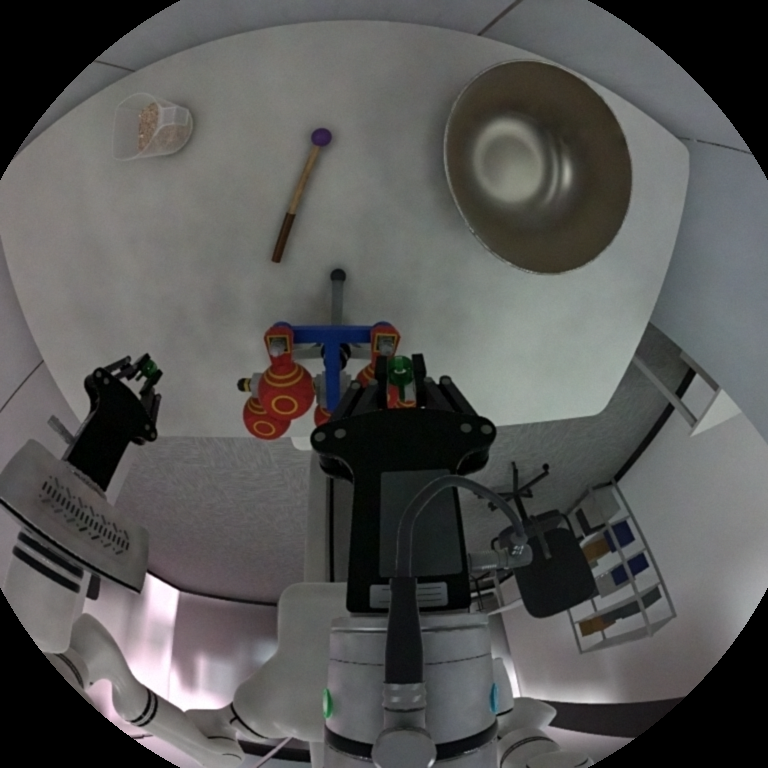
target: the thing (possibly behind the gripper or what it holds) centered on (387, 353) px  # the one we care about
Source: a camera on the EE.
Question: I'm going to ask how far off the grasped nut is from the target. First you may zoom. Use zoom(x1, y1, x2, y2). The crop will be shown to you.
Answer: zoom(350, 320, 450, 420)
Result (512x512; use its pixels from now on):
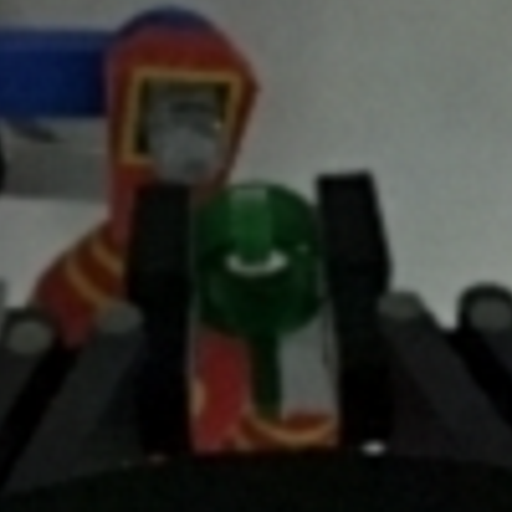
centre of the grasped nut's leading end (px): (253, 232)
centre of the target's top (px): (194, 173)
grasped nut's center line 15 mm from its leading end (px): (260, 315)
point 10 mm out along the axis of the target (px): (202, 214)
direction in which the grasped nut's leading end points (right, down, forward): [-0.02, -0.71, 0.70]
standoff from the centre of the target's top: 19 mm
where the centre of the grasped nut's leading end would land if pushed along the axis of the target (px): (234, 154)
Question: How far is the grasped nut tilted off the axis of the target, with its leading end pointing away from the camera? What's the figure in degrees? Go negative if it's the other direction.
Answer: -5
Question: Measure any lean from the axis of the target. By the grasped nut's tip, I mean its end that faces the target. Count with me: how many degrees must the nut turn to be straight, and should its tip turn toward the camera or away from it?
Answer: 5 degrees, away from the camera.
